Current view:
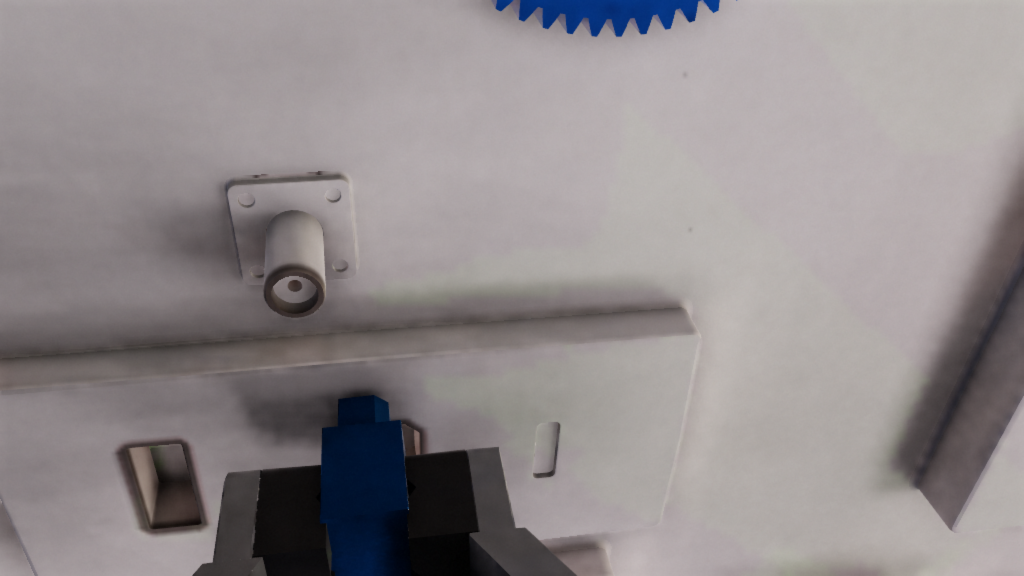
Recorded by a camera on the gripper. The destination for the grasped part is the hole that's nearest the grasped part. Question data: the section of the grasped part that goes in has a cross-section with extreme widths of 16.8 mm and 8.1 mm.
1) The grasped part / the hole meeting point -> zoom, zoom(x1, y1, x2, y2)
zoom(240, 226, 590, 576)
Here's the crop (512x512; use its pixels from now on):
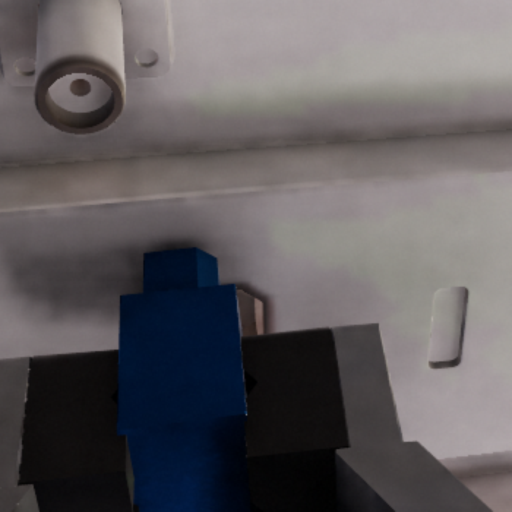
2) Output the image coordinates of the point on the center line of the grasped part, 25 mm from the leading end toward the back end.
[195, 484]
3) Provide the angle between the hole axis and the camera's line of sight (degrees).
48°
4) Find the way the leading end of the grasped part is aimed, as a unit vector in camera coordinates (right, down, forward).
[-0.16, -0.59, 0.79]
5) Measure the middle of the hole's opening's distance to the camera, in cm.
15.9 cm
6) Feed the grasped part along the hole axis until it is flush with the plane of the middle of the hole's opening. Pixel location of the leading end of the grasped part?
[187, 291]
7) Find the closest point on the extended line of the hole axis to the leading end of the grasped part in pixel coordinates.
[217, 361]
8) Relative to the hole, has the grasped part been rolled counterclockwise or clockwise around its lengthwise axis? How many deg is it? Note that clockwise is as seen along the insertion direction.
Counterclockwise, 3°
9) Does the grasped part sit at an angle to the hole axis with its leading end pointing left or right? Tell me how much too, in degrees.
Right, 1°
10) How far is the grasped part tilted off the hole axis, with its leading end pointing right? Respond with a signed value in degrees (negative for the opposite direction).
1
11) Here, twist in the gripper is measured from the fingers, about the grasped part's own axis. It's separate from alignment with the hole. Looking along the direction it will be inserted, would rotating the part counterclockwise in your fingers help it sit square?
No
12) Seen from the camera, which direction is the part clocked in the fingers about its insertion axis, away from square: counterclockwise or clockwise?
counterclockwise
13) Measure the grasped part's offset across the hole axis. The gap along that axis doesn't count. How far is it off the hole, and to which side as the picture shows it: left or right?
2.9 mm to the left
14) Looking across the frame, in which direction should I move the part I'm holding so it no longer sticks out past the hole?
To the right.
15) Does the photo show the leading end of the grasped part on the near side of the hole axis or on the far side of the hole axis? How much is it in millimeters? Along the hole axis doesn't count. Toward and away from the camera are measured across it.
Near side, 10.5 mm
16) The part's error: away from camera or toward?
Toward the camera.
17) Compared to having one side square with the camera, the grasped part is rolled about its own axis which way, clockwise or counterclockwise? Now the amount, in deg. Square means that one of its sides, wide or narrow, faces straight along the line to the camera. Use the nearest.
Counterclockwise, 5°
